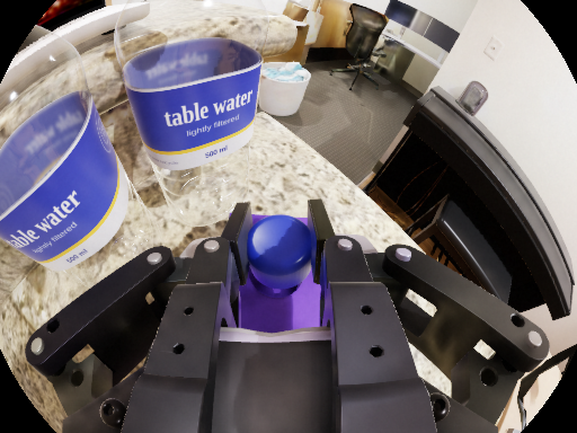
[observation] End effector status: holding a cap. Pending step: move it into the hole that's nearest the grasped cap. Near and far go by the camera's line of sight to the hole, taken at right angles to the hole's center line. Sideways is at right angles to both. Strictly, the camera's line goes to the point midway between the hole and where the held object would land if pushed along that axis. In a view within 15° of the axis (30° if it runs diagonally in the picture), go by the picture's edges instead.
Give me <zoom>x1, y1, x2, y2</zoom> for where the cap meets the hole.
<zoom>220, 190, 350, 320</zoom>
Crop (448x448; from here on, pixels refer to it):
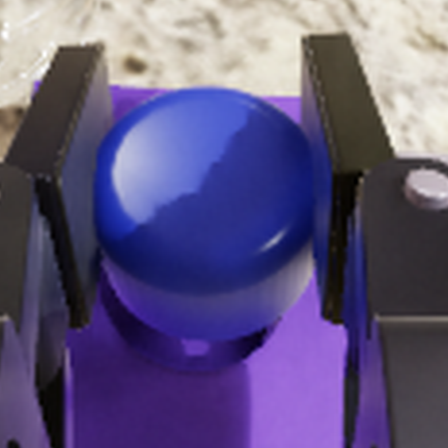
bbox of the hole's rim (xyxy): [98, 187, 289, 371]
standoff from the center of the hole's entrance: 19.1 mm
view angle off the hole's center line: 18°
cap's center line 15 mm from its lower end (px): (203, 188)
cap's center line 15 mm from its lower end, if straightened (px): (228, 204)
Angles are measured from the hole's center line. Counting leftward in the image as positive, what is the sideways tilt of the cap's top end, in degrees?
14°
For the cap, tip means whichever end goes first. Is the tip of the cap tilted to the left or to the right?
The tip is tilted to the right.
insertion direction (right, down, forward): [-0.19, 0.49, 0.85]
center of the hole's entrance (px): (195, 275)
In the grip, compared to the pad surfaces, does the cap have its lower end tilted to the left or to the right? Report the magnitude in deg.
0°
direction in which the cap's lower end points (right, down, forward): [0.02, 0.62, 0.79]
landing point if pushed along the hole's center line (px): (192, 276)
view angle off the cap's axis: 27°
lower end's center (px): (210, 241)
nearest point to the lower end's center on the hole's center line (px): (213, 240)
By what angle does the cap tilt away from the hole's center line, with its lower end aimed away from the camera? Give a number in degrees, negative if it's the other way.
-2
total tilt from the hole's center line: 15°
